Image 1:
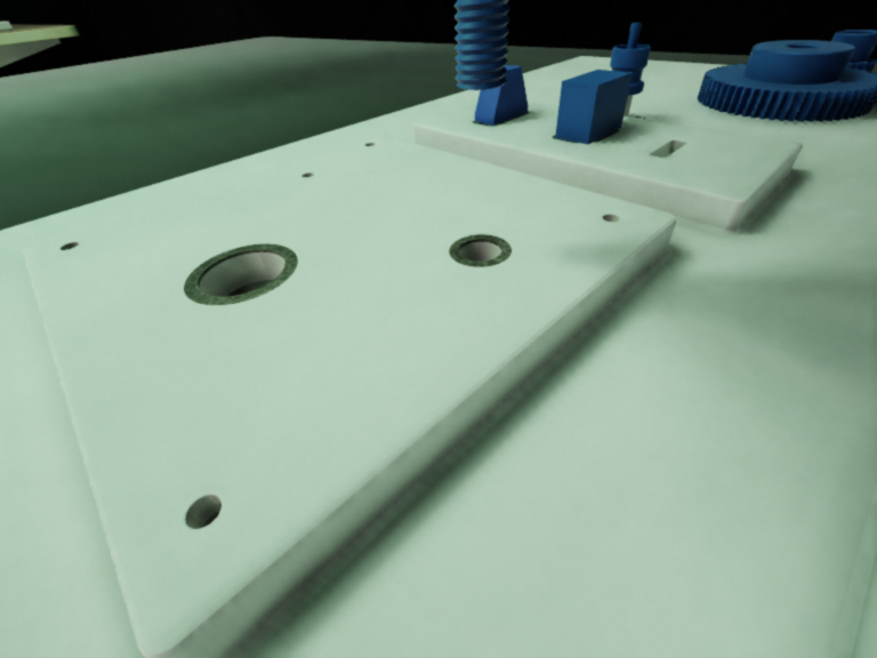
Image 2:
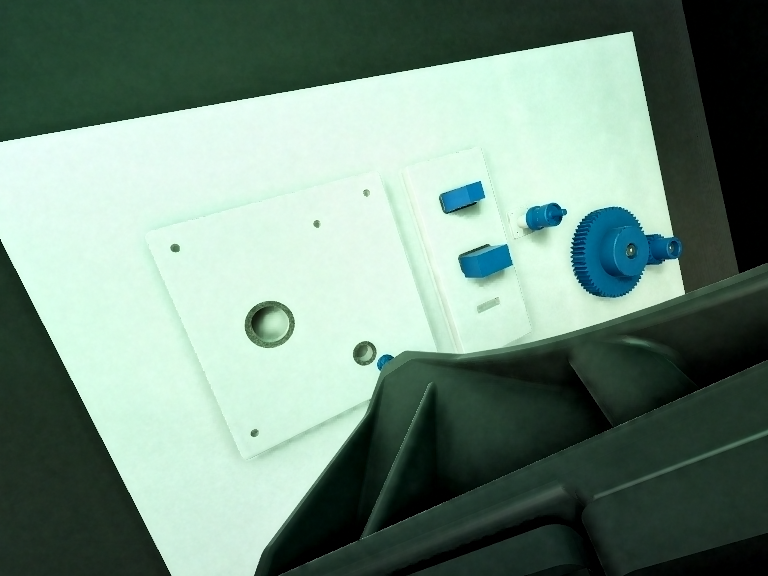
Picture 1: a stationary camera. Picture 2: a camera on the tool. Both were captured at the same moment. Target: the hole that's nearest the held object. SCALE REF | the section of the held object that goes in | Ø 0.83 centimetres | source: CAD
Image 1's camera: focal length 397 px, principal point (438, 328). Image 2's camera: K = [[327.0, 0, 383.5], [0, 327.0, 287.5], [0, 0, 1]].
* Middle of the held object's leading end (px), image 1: (480, 84)
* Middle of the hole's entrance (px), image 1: (480, 249)
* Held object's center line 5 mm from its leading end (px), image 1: (480, 46)
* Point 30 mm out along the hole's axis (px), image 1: (480, 81)
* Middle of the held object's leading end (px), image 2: (385, 363)
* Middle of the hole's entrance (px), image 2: (364, 353)
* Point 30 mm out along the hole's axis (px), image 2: (383, 368)
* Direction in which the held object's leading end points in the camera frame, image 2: [-0.32, -0.05, 0.95]
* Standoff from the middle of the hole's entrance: 29.1 mm
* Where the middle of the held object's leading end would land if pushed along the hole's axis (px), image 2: (367, 349)
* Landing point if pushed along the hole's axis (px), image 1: (479, 243)
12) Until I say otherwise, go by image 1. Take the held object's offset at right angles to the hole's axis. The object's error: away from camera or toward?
Away from the camera.
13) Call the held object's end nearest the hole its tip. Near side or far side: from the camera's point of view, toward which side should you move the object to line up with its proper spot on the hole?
Near side
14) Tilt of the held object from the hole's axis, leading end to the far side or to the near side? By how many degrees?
Far side, 1°
